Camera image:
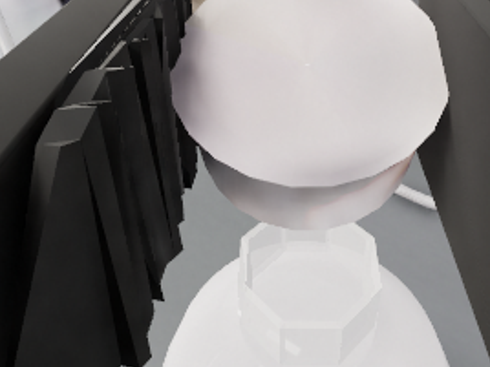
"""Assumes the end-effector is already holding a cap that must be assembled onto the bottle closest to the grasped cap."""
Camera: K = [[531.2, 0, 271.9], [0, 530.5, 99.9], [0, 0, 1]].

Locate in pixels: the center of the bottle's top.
(308, 261)
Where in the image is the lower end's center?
(305, 129)
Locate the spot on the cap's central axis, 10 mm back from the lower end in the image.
(306, 90)
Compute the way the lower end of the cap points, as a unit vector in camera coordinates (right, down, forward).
[0.04, 0.57, 0.82]
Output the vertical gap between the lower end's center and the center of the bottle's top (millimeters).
28.3
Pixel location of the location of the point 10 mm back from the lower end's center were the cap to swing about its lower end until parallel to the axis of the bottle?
(306, 76)
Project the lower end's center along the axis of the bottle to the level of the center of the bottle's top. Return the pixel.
(304, 242)
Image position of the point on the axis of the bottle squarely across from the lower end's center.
(311, 149)
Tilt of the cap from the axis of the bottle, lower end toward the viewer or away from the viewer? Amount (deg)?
15.2 degrees away
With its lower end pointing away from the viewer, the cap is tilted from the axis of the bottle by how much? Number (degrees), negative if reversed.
15.2
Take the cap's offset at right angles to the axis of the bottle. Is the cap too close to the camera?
No.
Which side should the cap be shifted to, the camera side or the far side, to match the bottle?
The camera side, 4.0 mm.
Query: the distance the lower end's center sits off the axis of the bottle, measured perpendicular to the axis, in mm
4.1
